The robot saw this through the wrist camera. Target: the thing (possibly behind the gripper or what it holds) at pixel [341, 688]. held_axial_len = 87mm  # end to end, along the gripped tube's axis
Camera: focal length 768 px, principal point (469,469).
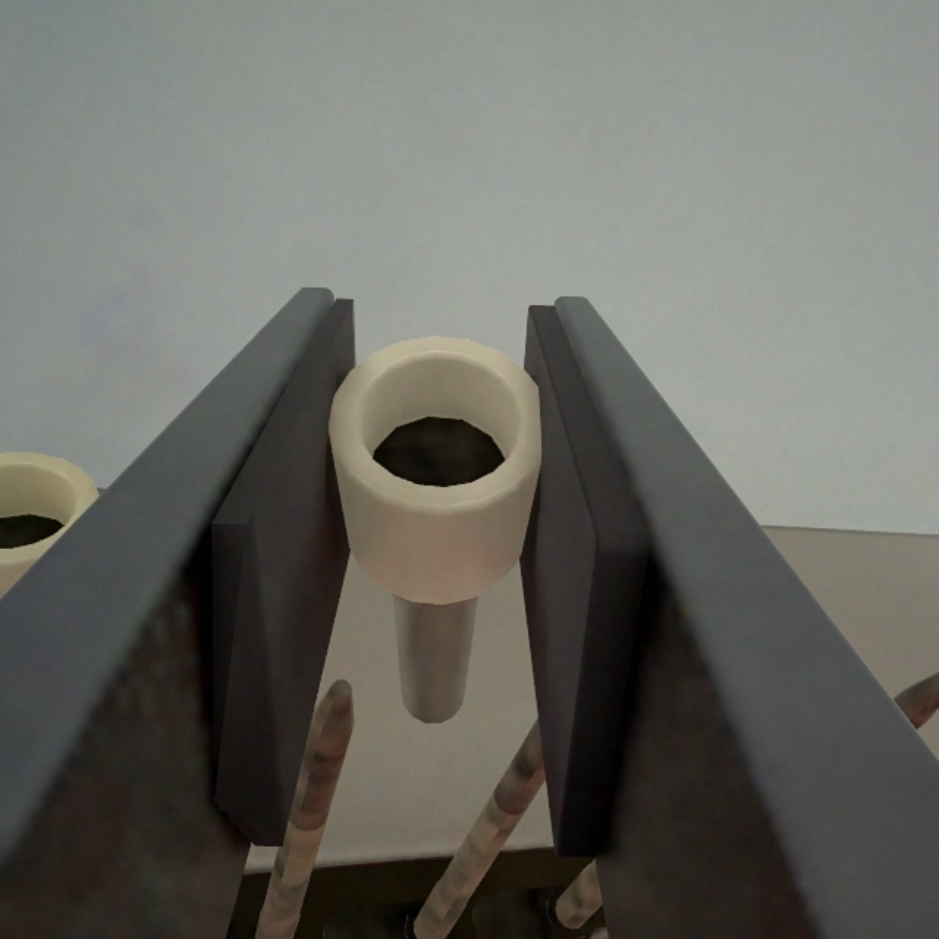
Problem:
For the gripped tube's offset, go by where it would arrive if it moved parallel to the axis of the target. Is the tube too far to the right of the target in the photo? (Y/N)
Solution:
Y
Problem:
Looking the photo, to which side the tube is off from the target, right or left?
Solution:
Right
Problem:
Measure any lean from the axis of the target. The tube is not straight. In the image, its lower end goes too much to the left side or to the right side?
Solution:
right
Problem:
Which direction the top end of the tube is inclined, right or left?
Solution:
It is inclined to the left.
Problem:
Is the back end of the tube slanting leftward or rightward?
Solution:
It slants leftward.
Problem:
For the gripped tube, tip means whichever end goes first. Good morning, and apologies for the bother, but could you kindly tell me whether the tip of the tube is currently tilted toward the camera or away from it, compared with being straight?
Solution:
Away
